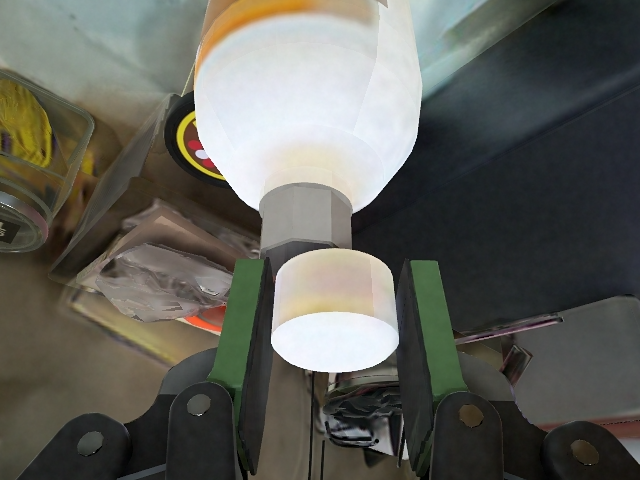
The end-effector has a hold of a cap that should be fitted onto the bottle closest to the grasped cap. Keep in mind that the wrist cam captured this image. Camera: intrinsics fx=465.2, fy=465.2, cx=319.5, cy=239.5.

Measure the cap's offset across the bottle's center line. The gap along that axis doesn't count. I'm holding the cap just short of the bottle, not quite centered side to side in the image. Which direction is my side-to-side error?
Rightward.
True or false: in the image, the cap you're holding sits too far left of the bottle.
False
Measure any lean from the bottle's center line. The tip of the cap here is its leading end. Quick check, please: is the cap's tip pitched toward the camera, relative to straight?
No
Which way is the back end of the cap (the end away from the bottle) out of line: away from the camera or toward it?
Toward it
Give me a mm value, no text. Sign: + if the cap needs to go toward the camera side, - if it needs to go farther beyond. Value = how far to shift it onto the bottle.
1.2
